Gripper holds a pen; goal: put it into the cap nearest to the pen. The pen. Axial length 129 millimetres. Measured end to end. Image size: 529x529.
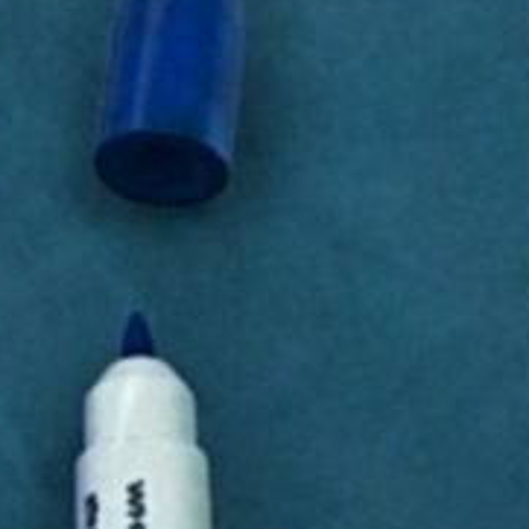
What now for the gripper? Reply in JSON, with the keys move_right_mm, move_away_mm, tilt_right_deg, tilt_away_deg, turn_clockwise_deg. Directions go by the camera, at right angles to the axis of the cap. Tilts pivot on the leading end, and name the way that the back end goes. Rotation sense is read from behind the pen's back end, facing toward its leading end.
{"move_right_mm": 0.9, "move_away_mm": 8.2, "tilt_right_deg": -8, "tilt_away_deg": 8, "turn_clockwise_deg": 0}
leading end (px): [136, 317]
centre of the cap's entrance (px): [160, 172]
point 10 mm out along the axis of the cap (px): [153, 237]
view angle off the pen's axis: 58.2°
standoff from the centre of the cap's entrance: 26 mm
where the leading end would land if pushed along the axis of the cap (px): [158, 137]
